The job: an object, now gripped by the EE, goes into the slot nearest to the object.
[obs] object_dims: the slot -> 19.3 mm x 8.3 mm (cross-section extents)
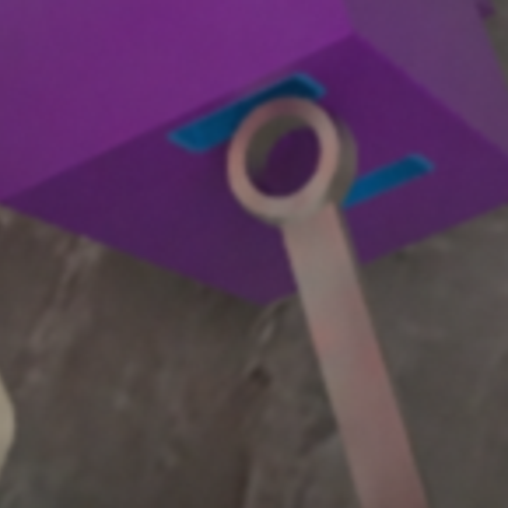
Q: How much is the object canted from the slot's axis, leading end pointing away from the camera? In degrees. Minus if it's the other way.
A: 0.7
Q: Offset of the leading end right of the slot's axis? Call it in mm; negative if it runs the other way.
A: 4
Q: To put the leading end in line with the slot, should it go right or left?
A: Left
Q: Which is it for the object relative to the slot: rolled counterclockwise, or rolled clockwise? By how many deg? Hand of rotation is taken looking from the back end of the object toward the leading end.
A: 0.2° clockwise
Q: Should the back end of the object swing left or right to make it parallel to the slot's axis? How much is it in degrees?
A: 0.8° left
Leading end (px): (274, 105)
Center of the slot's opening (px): (247, 114)
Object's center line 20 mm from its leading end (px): (316, 242)
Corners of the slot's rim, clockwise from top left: (172, 134), (295, 76), (321, 94), (201, 150)
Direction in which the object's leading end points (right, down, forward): [-0.25, -0.81, 0.53]
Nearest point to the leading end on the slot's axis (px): (248, 118)
